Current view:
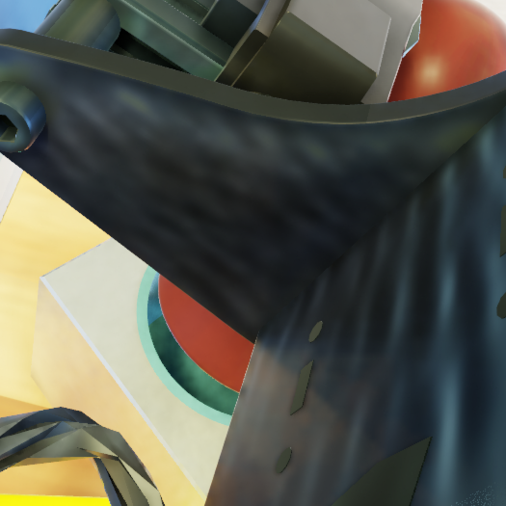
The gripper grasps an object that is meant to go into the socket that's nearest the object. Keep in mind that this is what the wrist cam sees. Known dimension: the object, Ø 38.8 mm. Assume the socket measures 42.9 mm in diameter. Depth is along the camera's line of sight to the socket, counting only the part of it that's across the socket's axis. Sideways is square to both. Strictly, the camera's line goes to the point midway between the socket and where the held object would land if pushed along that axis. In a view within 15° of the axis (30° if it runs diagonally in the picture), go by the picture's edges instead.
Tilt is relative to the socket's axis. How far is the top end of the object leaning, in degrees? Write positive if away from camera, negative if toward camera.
+20°
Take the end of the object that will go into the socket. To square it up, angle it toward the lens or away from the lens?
Away from the lens
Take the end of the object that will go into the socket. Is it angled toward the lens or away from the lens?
Toward the lens
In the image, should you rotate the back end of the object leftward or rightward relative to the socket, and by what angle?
Leftward, 7°
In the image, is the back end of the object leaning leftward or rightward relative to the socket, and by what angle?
Rightward, 7°
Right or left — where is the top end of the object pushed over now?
It is pushed over to the right.
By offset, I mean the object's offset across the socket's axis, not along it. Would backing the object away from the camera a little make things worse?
No
